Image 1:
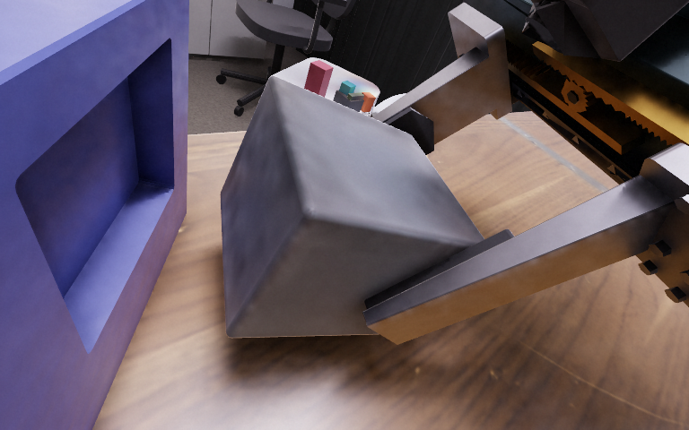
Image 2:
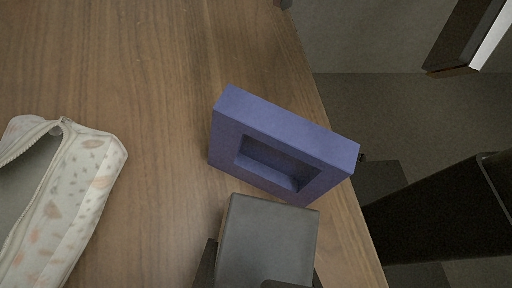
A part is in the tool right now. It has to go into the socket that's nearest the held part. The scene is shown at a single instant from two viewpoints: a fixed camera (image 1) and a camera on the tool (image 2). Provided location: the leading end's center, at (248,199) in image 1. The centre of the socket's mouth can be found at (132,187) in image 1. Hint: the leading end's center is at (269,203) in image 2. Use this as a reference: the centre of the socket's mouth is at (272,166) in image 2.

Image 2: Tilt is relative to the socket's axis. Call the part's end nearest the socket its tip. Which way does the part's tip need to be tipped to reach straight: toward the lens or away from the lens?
Away from the lens, by 14°.
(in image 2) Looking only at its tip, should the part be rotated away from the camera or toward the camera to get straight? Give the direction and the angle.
Away from the camera, 14°
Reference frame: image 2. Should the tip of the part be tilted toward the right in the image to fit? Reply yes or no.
yes
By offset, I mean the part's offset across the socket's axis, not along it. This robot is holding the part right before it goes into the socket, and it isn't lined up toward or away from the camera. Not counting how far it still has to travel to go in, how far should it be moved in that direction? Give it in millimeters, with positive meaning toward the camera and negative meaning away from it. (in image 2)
+4 mm
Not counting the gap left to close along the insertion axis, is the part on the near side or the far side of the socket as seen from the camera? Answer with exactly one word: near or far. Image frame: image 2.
far
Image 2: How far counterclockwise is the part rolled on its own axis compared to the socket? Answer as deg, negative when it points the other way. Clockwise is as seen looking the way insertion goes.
-2
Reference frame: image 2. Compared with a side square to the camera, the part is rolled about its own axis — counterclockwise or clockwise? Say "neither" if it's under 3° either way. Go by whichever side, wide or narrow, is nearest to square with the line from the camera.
Clockwise
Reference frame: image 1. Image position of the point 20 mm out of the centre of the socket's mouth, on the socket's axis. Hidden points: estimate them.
(225,205)
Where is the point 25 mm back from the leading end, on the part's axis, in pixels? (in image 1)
(328,215)
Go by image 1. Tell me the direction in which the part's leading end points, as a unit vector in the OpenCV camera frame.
[-0.82, -0.18, -0.54]
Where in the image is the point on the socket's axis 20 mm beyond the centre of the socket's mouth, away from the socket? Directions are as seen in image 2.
(262,191)
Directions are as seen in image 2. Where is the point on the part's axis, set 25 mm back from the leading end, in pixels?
(262,242)
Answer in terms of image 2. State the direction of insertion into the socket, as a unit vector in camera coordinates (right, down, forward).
[0.38, -0.78, 0.50]
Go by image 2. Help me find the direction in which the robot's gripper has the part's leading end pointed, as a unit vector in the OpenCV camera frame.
[0.19, -0.94, 0.29]
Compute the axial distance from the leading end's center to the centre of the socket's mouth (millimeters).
25
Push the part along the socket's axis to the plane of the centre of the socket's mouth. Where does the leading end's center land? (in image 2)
(281,173)
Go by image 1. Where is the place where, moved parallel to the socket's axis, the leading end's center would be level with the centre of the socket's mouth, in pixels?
(146,178)
